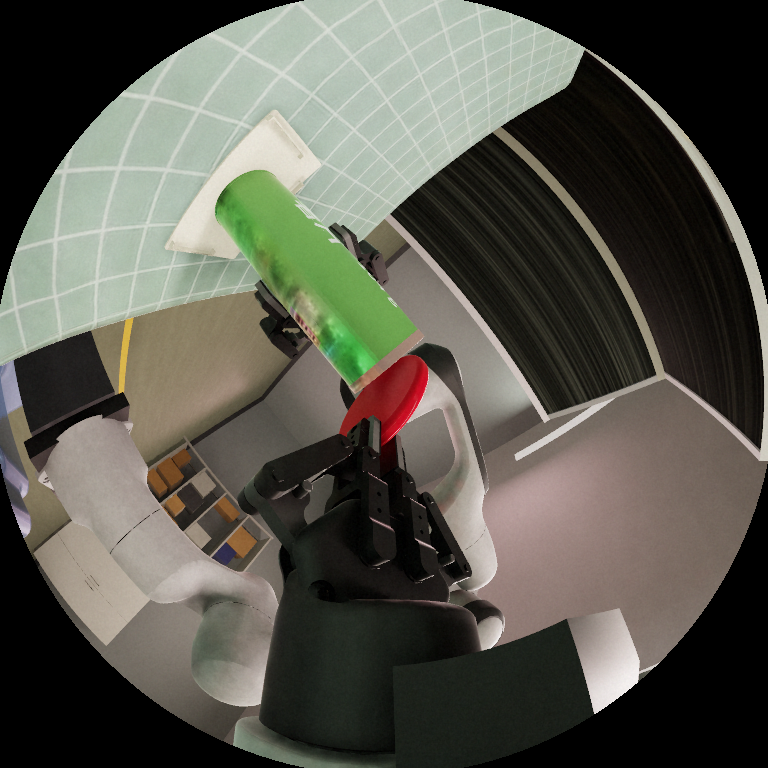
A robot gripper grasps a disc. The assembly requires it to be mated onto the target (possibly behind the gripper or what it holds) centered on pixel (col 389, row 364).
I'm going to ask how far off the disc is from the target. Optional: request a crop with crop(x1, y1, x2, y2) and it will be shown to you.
crop(270, 270, 490, 490)
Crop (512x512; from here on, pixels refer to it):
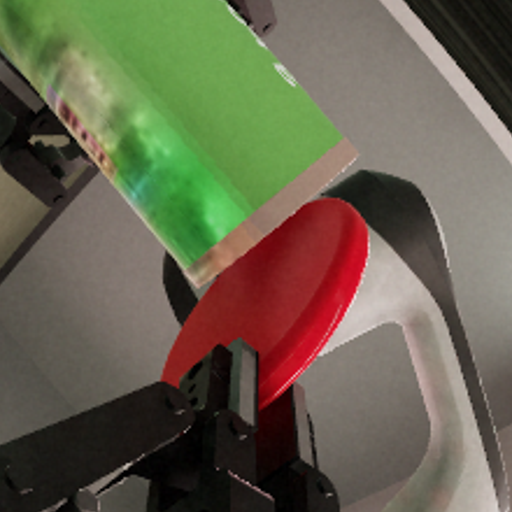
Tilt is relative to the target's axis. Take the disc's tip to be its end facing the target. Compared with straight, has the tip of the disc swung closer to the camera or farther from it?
closer
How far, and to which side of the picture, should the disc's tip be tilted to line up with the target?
9° to the right
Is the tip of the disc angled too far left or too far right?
Too far left
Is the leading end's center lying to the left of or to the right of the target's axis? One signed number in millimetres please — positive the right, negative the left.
-25.7
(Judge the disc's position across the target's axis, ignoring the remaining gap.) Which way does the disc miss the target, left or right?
left
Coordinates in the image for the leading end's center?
(244, 300)
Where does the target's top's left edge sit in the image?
(196, 288)
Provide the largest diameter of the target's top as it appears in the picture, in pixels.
211 px
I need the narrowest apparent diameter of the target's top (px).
8 px
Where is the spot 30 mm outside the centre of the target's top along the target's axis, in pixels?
(336, 291)
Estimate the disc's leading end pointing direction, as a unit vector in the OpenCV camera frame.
[-0.72, -0.62, -0.32]
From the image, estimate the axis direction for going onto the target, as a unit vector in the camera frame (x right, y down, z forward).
[-0.64, -0.76, -0.08]
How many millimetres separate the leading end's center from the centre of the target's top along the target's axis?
14.5 mm
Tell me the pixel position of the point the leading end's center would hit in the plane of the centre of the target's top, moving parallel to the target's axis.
(217, 268)
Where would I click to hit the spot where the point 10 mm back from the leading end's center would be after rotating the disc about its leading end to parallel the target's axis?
(263, 322)
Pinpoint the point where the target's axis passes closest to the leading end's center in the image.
(306, 255)
